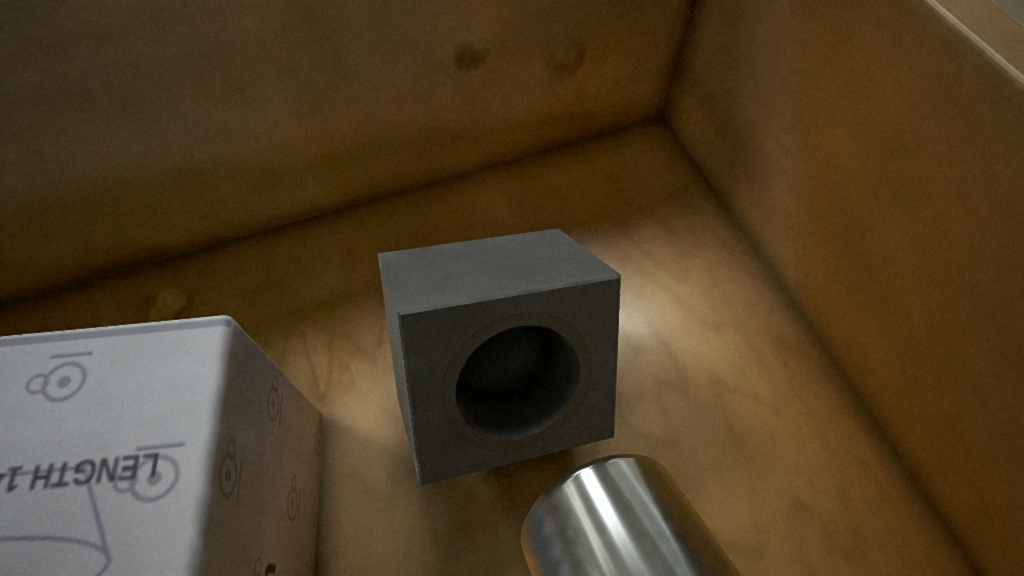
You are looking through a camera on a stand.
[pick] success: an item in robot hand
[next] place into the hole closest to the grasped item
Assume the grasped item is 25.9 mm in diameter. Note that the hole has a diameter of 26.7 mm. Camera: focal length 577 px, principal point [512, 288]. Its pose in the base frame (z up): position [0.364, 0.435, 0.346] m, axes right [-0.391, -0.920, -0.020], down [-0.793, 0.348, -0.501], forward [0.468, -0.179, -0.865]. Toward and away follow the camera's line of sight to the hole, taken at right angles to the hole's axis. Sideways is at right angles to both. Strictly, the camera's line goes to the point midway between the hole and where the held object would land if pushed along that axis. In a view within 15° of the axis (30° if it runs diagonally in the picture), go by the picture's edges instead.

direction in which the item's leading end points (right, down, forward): [-0.33, -0.52, 0.79]
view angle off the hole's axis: 37°

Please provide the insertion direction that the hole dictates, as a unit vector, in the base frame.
[0.82, 0.00, -0.57]

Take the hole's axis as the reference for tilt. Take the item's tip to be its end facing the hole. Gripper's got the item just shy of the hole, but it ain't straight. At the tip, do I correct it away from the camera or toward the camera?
Away

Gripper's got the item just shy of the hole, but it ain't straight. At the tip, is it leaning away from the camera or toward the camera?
Toward
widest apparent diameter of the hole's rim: 131 px
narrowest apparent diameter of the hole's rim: 105 px
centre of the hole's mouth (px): [519, 384]
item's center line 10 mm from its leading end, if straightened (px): [624, 555]

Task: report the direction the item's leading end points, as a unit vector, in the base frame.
[0.91, -0.02, -0.41]
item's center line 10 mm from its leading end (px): [624, 563]

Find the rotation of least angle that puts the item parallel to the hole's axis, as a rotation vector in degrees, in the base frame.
[1, 10, 1]
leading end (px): [593, 506]
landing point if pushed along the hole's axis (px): [527, 399]

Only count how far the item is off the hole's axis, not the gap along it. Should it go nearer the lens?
Yes

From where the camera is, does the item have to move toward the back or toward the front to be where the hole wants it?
front
